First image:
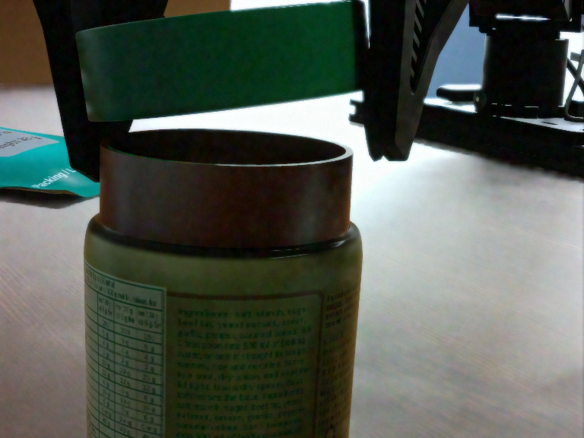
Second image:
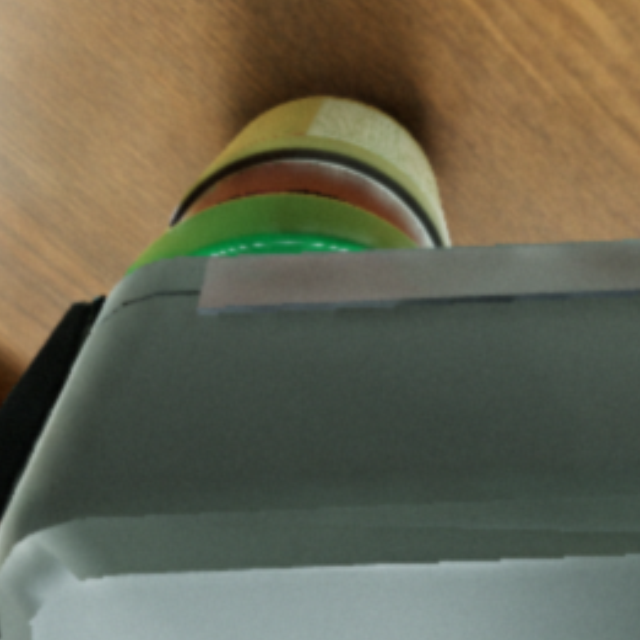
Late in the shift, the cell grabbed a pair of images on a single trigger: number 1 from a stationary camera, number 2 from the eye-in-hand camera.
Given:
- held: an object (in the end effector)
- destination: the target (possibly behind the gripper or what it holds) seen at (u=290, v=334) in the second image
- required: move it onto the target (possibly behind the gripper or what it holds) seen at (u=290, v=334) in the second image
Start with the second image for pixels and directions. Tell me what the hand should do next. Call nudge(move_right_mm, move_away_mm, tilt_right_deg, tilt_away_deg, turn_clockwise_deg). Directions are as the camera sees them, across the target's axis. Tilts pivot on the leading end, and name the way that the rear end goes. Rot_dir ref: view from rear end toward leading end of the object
nudge(-0.2, -1.2, -9, 2, 0)
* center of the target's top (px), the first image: [227, 145]
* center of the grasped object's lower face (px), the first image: [231, 103]
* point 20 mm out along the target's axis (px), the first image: [230, 59]
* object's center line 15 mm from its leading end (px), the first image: [223, 39]
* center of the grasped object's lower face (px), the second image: [282, 365]
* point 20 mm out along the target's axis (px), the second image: [274, 389]
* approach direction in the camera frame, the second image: [0.14, -0.33, 0.93]
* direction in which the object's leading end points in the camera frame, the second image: [-0.02, -0.34, 0.94]
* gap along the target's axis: 9.6 mm
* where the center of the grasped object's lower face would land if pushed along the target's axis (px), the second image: [289, 339]
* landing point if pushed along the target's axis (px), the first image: [229, 144]
